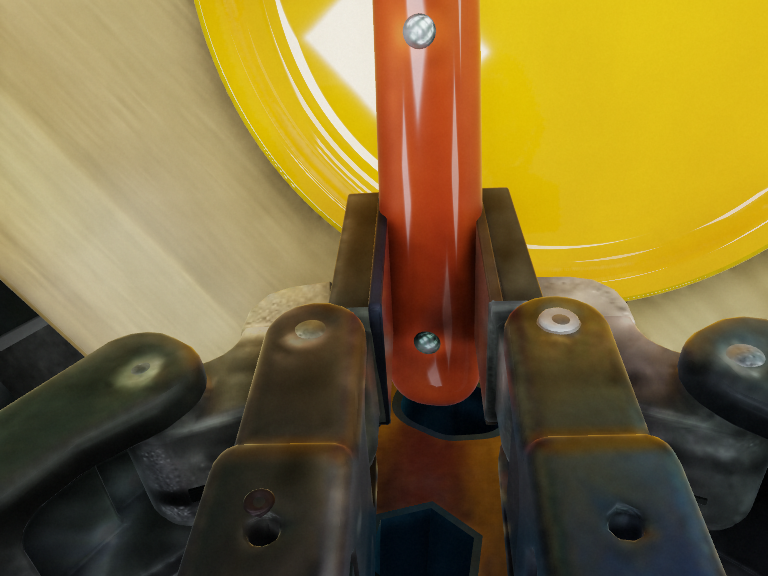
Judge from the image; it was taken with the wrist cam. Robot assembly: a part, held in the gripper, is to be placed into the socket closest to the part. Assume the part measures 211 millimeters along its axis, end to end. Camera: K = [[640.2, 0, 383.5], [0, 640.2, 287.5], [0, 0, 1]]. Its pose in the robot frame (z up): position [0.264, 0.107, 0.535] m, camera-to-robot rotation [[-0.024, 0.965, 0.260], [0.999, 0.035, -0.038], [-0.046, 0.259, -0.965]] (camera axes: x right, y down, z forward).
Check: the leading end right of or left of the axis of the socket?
left

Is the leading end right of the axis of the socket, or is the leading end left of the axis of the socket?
left

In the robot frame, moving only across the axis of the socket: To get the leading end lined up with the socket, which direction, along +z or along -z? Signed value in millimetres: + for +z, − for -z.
+0.1

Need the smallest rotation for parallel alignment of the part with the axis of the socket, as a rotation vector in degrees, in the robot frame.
[-1, 1, -4]

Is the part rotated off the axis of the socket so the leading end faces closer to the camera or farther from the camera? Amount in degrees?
0 deg

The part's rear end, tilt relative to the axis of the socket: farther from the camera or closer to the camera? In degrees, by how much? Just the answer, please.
0 deg

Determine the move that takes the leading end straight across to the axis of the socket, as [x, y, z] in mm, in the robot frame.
[0.0, 3.4, 0.1]

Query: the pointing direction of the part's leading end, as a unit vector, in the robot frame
[0.97, 0.08, -0.23]

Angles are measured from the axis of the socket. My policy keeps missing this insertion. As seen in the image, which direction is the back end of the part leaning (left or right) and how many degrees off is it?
Left, 4 degrees

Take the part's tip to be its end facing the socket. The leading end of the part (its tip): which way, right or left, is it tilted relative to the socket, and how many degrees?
Right, 4°
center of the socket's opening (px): (452, 406)
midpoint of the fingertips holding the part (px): (430, 237)
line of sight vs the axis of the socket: 51 deg
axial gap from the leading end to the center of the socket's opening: 1.7 mm
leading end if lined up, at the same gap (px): (453, 399)
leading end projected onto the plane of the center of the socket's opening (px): (435, 405)
